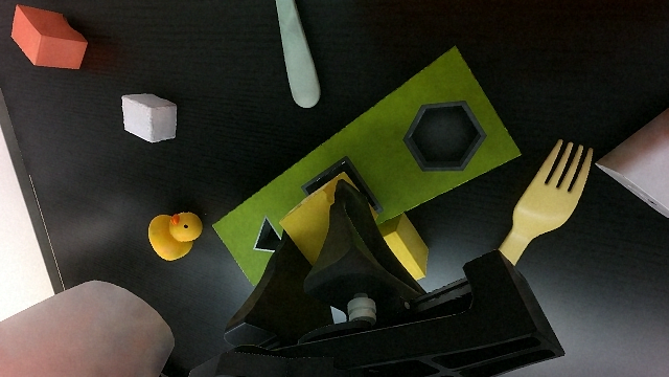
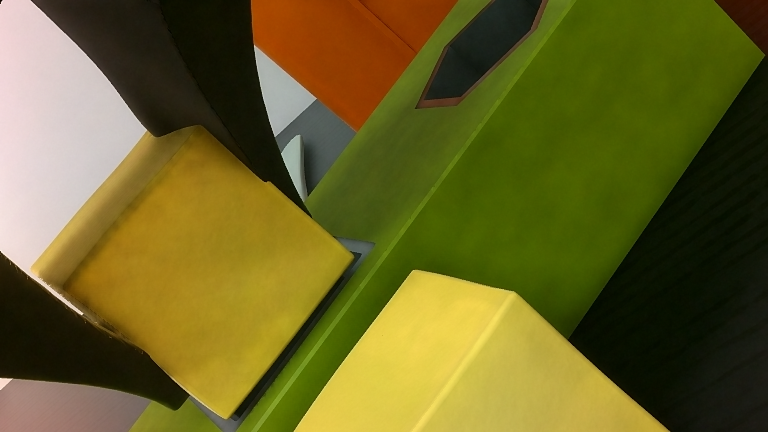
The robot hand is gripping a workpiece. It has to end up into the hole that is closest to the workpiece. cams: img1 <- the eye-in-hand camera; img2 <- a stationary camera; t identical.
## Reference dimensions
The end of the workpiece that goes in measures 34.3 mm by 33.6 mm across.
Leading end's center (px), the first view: (340, 206)
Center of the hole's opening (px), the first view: (340, 198)
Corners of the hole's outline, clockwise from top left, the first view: (304, 188), (347, 160), (378, 209), (333, 232)
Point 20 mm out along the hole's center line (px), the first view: (327, 209)
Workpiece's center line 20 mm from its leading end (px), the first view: (329, 220)
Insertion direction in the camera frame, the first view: [0.37, -0.29, 0.88]
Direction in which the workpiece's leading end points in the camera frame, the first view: [0.30, -0.32, 0.90]
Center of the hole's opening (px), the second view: (272, 323)
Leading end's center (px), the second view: (259, 323)
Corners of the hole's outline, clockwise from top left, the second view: (302, 238), (362, 254), (236, 423), (192, 383)
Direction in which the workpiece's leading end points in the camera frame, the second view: [0.67, 0.64, 0.37]
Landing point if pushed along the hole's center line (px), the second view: (273, 333)
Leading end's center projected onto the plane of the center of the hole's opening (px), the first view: (341, 204)
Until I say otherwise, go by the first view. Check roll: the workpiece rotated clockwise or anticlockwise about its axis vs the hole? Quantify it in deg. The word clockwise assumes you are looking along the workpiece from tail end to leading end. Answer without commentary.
2° anticlockwise
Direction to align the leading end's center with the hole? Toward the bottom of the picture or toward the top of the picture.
Up
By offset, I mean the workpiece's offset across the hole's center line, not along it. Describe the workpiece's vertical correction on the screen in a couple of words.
Move it up
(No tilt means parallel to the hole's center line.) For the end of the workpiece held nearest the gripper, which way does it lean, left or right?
right
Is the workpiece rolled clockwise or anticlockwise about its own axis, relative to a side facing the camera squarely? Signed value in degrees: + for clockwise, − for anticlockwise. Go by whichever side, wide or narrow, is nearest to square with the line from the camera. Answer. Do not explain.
18
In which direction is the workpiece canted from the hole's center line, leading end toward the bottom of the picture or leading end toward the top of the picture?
Up
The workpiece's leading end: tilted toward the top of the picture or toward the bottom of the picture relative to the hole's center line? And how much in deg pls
2° up
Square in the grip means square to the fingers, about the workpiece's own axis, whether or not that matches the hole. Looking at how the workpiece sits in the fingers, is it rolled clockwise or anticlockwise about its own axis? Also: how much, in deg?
2° clockwise
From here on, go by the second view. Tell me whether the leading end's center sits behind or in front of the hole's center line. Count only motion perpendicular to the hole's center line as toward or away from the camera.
In front
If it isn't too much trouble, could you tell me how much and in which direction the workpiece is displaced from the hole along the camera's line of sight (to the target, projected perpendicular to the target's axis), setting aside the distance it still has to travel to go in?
4.2 mm toward the camera
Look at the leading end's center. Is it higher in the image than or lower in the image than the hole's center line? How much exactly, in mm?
1.4 mm lower
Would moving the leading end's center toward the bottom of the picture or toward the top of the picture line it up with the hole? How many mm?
1.4 mm up
